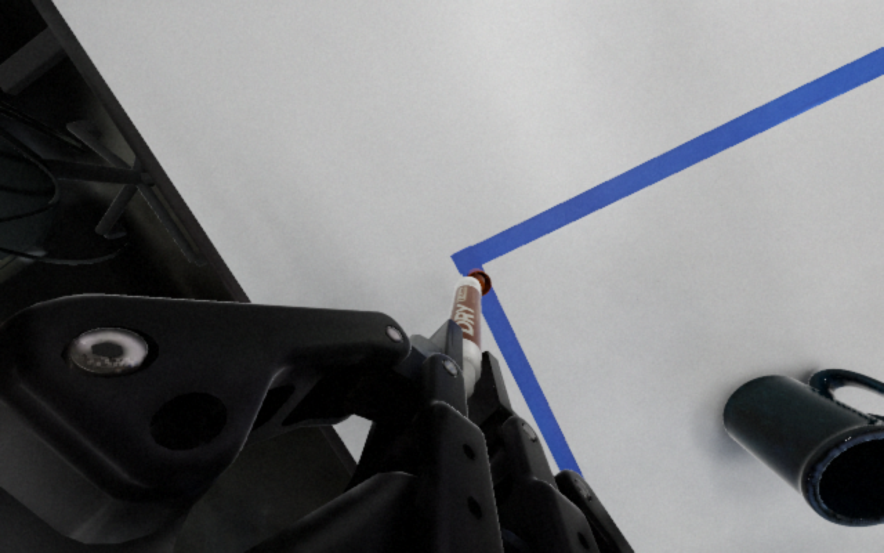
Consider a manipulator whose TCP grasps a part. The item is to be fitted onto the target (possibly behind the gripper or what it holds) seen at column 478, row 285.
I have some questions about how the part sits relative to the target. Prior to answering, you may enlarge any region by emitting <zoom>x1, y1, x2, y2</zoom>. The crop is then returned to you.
<zoom>380, 240, 520, 380</zoom>
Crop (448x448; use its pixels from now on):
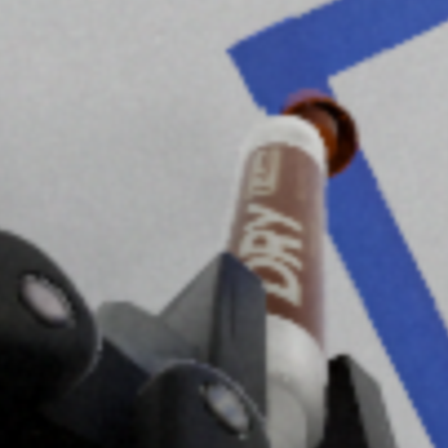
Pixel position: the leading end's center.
[283, 154]
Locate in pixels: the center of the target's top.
[317, 145]
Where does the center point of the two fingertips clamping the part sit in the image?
[246, 368]
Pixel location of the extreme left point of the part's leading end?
[241, 152]
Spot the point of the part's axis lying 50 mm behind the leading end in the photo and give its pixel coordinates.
[271, 262]
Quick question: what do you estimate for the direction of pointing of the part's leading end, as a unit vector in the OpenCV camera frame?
[0.12, -0.31, 0.94]
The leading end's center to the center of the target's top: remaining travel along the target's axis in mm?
Unclear from this far: about 0 to 11 mm. A closer look would settle it.
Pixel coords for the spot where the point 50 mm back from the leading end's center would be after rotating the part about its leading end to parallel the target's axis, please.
[295, 234]
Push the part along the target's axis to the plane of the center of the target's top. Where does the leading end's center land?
[282, 146]
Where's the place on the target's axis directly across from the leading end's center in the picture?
[319, 153]
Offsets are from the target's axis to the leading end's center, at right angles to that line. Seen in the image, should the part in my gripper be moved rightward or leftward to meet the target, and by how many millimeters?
Rightward, 7.7 mm
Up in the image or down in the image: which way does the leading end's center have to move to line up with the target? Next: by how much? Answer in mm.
up, 0.3 mm
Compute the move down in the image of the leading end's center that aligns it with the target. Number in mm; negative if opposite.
-0.3
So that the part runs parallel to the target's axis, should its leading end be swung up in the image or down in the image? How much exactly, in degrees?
down, 6°
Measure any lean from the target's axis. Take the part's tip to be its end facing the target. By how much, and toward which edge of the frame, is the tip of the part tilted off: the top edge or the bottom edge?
6° toward the top edge
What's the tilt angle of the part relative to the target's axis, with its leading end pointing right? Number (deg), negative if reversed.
4
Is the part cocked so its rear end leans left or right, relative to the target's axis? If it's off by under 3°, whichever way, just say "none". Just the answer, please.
left
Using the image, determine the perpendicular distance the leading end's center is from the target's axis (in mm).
7.7 mm
